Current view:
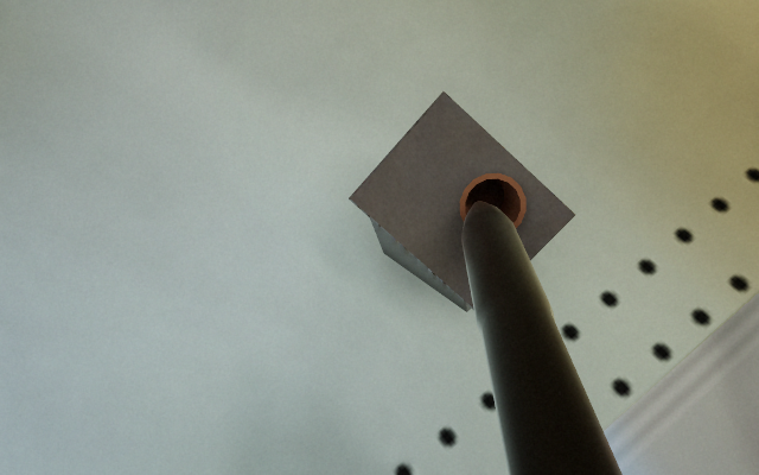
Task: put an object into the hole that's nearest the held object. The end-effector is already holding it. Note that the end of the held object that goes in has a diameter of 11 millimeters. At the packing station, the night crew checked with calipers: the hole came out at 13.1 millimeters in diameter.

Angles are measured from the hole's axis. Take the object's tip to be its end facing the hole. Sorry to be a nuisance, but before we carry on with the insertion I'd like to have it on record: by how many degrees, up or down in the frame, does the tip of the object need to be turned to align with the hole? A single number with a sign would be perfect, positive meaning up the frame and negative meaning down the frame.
-12.1°

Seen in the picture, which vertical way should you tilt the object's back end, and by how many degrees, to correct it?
Up, 12.1°

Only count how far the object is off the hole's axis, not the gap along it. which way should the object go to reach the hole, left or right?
right
